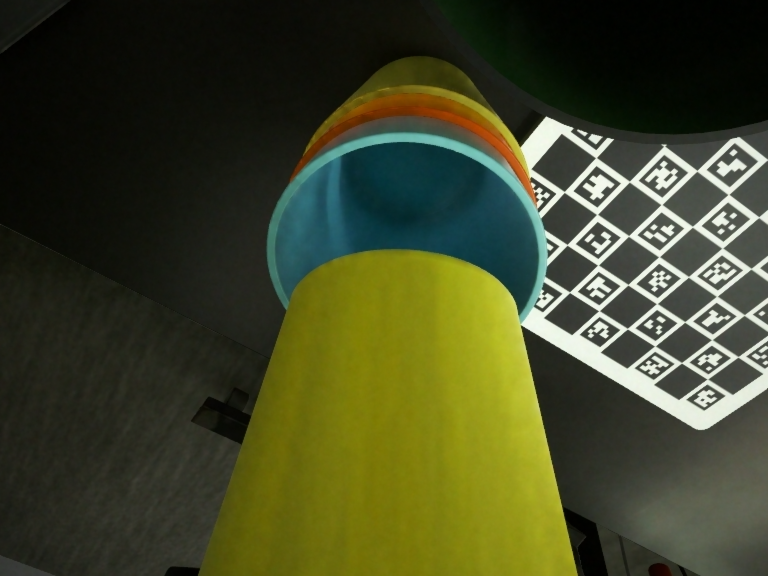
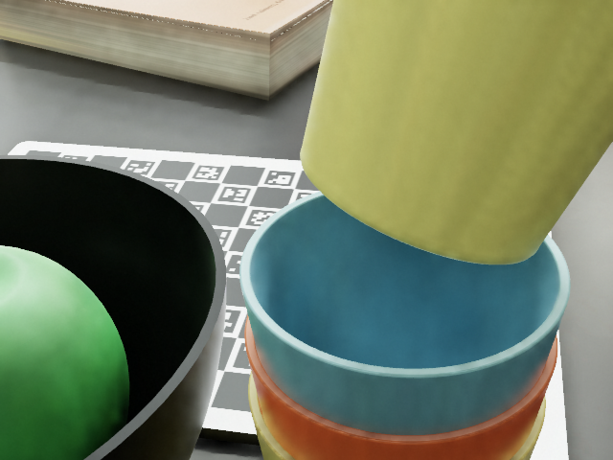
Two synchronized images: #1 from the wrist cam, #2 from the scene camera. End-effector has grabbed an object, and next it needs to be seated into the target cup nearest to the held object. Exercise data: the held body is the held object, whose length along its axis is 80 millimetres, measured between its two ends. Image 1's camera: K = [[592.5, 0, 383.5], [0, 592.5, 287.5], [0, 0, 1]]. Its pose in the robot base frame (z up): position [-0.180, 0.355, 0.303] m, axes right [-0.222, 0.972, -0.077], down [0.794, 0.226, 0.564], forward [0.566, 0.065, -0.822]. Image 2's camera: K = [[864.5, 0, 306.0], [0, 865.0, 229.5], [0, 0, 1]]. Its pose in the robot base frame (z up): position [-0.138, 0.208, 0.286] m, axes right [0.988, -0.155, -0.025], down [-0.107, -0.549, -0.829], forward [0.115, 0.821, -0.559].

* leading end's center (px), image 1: [402, 312]
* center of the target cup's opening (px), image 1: [404, 268]
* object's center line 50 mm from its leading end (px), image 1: [392, 512]
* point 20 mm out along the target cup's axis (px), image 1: [400, 311]
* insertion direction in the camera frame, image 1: [0.08, -0.56, 0.82]
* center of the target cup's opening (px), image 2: [402, 262]
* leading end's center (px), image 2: [416, 201]
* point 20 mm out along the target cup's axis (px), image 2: [405, 190]
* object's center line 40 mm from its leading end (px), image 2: [487, 37]
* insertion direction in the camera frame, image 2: [0.03, 0.83, 0.56]
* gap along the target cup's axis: 16.1 mm
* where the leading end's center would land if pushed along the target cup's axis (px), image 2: [413, 258]
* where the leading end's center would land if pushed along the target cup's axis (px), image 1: [405, 277]

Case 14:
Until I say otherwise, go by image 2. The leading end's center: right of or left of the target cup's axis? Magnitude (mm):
right, 2.6 mm

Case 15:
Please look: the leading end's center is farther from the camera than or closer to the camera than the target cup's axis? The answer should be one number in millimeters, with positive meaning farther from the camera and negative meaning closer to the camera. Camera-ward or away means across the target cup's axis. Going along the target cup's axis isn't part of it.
1.9

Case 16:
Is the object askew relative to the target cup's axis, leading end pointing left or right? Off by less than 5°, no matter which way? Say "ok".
left

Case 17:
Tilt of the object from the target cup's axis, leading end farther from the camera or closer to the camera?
closer
